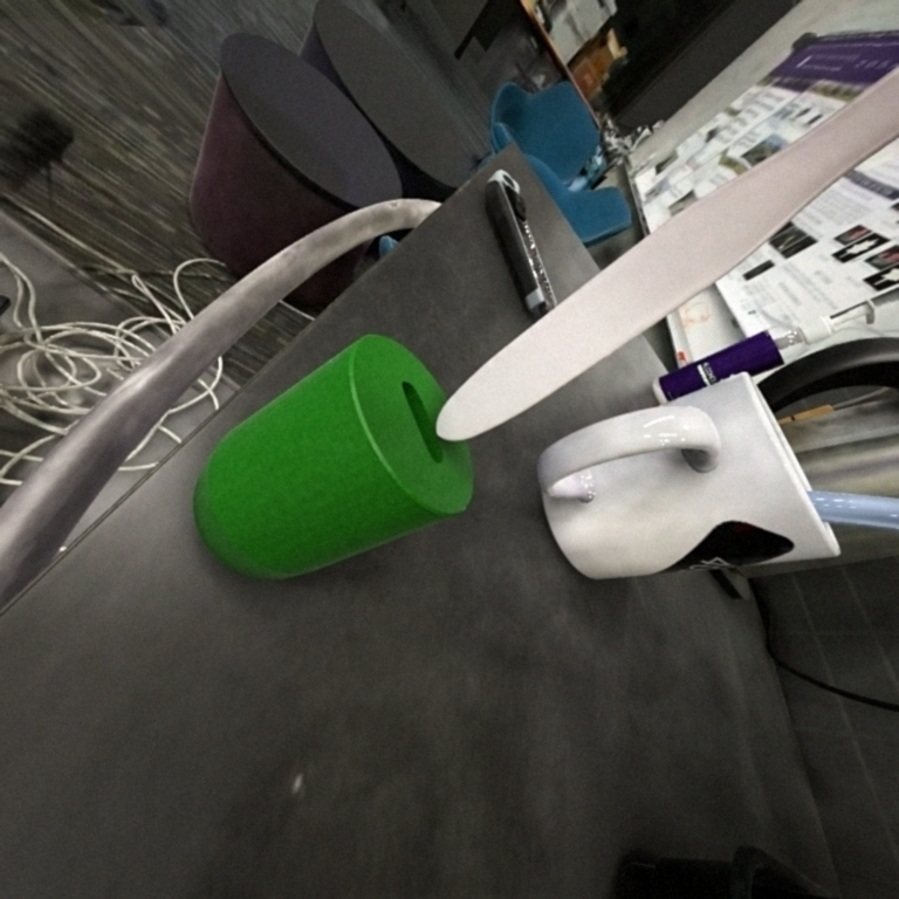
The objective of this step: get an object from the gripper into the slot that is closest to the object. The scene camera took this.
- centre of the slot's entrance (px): (423, 421)
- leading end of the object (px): (438, 434)
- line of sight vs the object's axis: 75°
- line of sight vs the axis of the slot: 66°
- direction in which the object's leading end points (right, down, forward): [-0.79, 0.56, 0.25]
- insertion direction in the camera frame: [-0.83, 0.40, 0.39]
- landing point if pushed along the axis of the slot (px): (435, 436)
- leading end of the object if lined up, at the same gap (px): (427, 419)
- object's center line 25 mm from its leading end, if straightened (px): (538, 384)
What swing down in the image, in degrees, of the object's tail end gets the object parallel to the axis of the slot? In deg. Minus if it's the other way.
9
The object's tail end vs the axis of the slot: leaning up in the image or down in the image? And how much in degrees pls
9° up
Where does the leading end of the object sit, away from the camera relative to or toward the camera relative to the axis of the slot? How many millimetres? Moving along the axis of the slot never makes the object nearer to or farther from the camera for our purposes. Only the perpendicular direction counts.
2 mm away
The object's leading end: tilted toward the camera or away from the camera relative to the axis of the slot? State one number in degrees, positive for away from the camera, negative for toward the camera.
-9
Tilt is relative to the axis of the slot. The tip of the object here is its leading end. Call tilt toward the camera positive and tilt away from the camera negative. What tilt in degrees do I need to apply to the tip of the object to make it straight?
-9°
